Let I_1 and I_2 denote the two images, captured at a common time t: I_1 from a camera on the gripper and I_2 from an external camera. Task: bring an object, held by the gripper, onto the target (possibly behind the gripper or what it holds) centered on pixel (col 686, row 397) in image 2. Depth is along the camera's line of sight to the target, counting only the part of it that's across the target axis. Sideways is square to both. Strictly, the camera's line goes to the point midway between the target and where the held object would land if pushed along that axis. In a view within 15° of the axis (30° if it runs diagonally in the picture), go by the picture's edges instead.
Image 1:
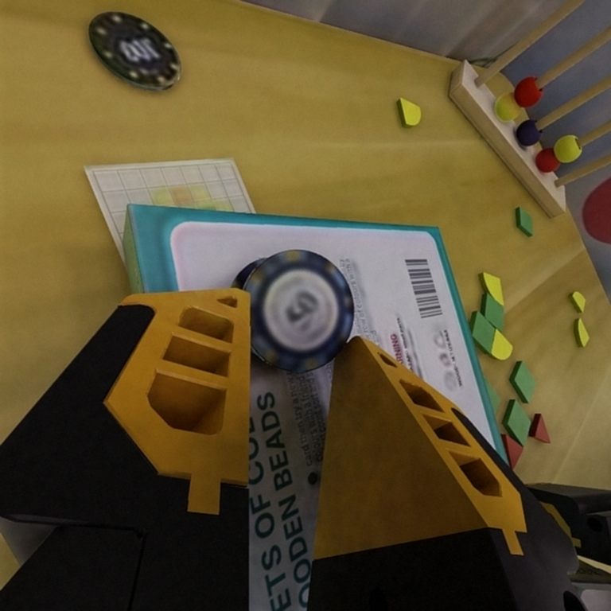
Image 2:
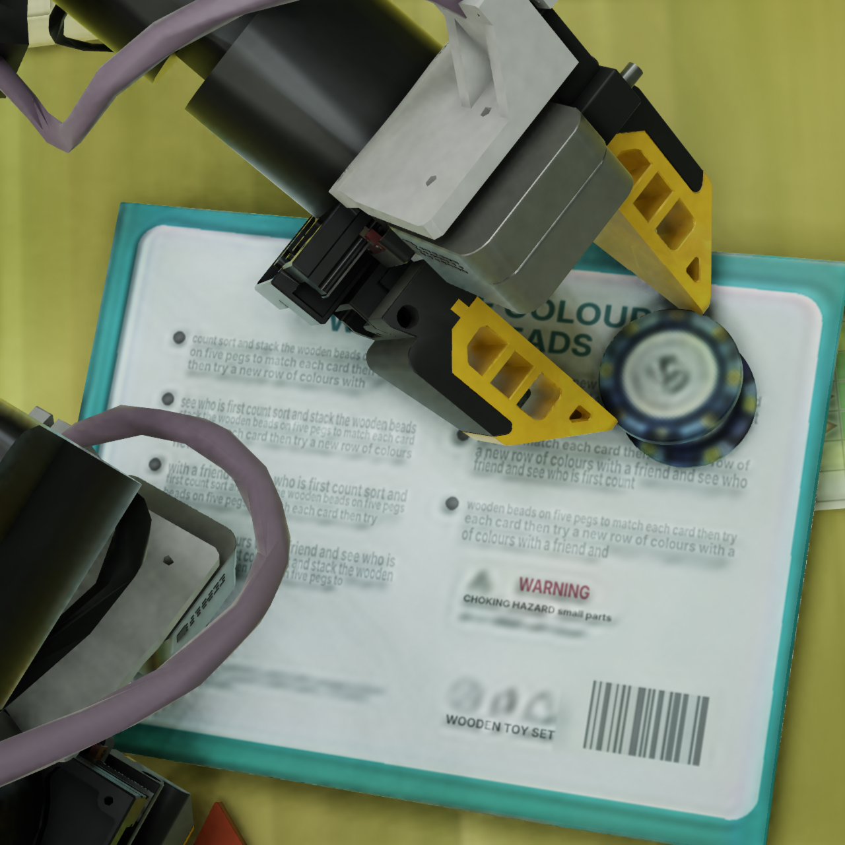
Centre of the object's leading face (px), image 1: (298, 310)
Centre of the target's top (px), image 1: (281, 307)
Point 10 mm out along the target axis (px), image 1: (294, 300)
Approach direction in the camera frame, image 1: [-0.52, 0.23, 0.82]
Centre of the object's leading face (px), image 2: (670, 378)
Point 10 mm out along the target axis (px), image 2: (685, 391)
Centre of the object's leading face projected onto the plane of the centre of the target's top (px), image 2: (671, 387)
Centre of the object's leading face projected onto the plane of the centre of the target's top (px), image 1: (278, 319)

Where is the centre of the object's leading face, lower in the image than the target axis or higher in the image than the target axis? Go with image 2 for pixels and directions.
Higher

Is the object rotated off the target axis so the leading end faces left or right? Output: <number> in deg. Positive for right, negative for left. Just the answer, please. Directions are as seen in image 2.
7.5

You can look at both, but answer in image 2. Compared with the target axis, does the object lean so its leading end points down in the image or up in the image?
Down
